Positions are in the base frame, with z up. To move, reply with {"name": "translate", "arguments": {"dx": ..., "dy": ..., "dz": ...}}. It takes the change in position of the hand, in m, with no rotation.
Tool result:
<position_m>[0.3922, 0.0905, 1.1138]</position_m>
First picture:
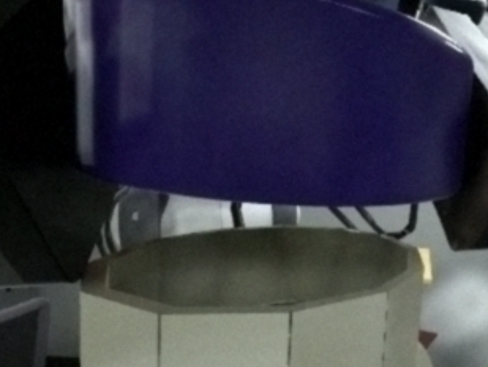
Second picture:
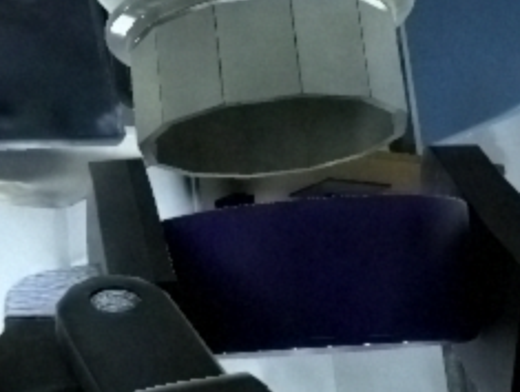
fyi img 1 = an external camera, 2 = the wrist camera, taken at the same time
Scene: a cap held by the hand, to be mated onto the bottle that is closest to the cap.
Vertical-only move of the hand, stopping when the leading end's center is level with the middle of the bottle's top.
{"name": "translate", "arguments": {"dx": 0.0000, "dy": 0.0000, "dz": -0.0108}}
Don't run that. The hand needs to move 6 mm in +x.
{"name": "translate", "arguments": {"dx": 0.0060, "dy": 0.0000, "dz": 0.0000}}
